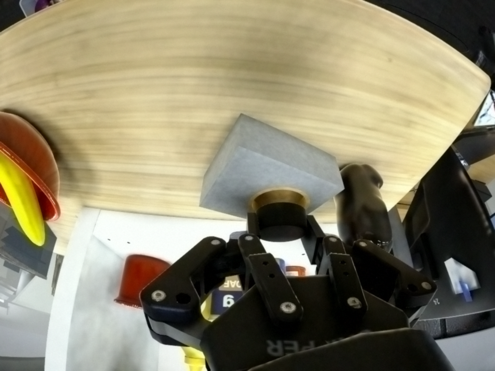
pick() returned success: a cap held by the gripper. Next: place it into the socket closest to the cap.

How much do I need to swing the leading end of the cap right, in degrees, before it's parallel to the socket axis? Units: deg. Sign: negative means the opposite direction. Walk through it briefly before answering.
Leading end at (280, 214)
10 mm back along its center line: (280, 226)
If it were straight, that would be at (281, 225)
The difference has a component of 0.3 px left
At about 1.35 px/mm, that's 0.3 / 1.35 = 0.2 mm
Its back end leans asin(0.2 / 10) = 1° that way, so its leading end points right
Final answer: -1
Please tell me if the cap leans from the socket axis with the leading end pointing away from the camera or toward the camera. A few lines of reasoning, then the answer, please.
If it were straight, the cap would be seen about 61° from end-on
It's seen about 65° from end-on
Its back end leans 65 - 61 = 4° away from the camera, so its leading end points toward the camera
Final answer: toward
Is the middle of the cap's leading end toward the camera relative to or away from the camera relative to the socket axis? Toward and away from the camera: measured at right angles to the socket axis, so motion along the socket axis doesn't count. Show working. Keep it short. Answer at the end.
Leading end at (280, 214), socket at (279, 205)
Gap along the axis ≈ 11.6 mm
Pushed straight in, it lands at (279, 201)
Its miss has a component of 4.1 px toward the camera
Scale that way ≈ 0.65 px/mm
Offset = 4.1 / 0.65 = 6.3 mm
Final answer: toward
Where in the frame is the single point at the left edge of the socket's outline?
(252, 207)
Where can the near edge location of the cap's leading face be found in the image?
(279, 201)
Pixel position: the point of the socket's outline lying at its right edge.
(306, 203)
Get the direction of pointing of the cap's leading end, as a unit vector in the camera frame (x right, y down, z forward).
[0.03, -0.84, 0.54]
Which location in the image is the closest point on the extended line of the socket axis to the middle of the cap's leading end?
(280, 217)
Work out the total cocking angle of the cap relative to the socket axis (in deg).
4°
